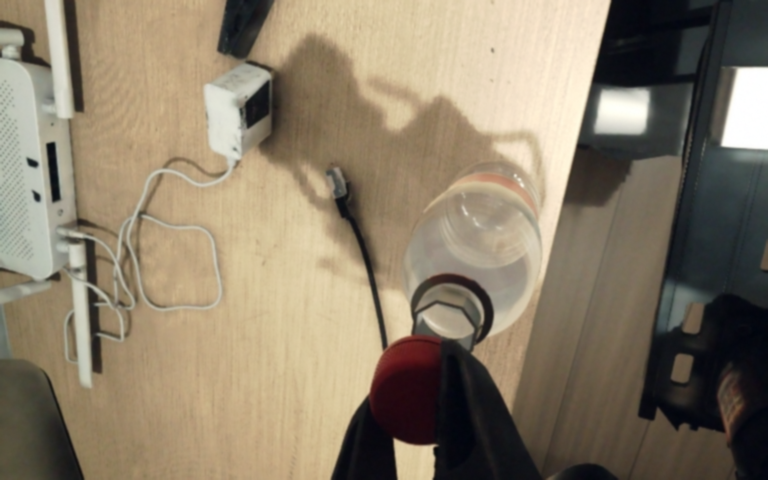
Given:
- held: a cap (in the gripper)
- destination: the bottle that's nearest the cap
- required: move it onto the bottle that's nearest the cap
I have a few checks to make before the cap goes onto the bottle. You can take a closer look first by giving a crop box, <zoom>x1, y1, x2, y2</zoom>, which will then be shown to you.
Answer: <zoom>320, 240, 540, 460</zoom>
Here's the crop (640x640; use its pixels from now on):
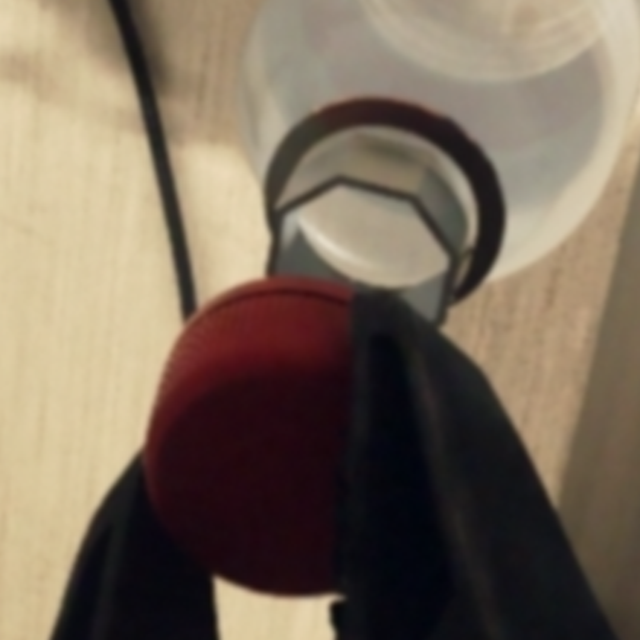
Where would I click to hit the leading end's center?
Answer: (299, 398)
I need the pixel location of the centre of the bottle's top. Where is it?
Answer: (359, 266)
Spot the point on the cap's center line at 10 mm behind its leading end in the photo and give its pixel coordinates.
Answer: (288, 449)
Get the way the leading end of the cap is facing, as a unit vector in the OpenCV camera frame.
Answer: [0.18, -0.30, 0.94]
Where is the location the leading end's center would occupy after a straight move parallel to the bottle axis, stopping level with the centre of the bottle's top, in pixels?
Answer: (343, 289)
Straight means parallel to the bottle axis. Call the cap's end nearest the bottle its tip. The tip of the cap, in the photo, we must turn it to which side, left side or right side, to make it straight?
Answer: right
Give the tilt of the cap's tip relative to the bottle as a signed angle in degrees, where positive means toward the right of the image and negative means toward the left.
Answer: -6°
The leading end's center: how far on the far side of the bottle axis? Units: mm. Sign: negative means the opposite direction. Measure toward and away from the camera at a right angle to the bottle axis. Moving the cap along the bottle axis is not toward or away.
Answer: 4.0
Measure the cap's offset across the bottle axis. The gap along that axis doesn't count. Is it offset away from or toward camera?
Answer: Away
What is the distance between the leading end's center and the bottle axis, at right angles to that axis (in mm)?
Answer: 4.1 mm
